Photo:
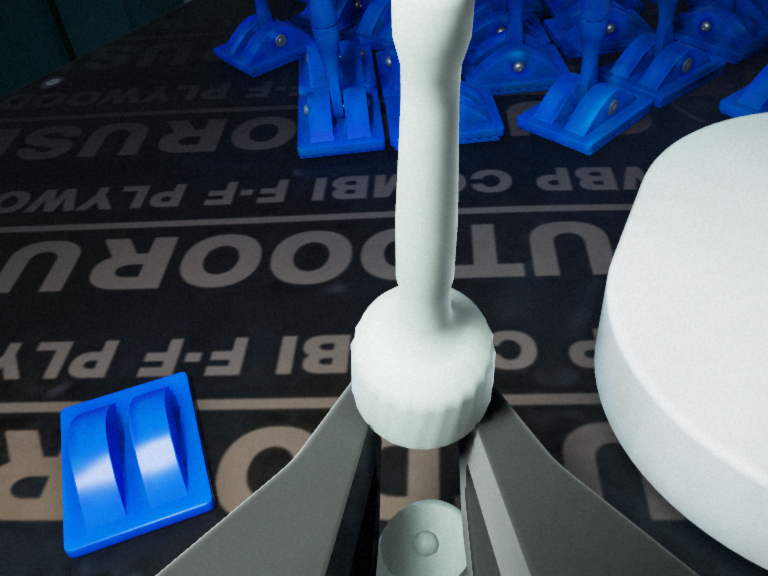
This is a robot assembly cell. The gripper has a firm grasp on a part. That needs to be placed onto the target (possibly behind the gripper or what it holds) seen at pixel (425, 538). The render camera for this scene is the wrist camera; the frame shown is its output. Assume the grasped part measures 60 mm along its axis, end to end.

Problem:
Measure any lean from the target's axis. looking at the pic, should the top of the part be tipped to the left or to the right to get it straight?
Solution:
left
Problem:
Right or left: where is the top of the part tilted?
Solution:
right
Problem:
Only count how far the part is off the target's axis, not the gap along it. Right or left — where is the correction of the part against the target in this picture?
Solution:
Left
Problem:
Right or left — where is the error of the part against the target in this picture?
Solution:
Right
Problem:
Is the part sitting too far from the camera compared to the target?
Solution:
Yes
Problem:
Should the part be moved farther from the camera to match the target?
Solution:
No
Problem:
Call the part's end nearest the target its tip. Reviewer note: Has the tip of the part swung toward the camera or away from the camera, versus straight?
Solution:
The tip has swung 16° away from the camera.
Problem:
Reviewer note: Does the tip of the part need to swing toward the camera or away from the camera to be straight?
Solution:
The tip needs to swing 16° toward the camera.
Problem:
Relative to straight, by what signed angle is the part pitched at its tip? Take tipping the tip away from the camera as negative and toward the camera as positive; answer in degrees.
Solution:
-16°
